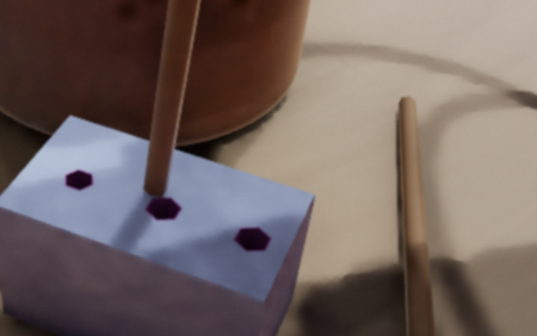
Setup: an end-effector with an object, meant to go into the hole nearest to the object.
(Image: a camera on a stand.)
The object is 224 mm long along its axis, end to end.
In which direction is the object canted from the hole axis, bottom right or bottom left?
left

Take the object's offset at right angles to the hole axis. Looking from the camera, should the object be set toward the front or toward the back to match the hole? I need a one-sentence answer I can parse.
It should be set toward the front.

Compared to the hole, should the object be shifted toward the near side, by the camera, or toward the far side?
Toward the near side, 4.5 mm.

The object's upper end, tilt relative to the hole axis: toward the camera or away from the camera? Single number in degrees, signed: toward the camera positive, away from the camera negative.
-3

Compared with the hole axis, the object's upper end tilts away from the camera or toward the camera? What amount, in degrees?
away, 3°

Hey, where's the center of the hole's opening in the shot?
(163, 208)

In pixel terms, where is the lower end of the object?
(155, 189)

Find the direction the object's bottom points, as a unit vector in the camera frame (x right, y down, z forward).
[-0.14, 0.76, 0.64]

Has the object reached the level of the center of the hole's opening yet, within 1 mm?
yes

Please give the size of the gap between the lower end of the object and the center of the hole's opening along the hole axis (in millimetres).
0.8 mm

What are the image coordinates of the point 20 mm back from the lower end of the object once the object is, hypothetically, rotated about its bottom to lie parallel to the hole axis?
(160, 107)

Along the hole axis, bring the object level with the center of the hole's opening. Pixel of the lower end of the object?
(155, 192)
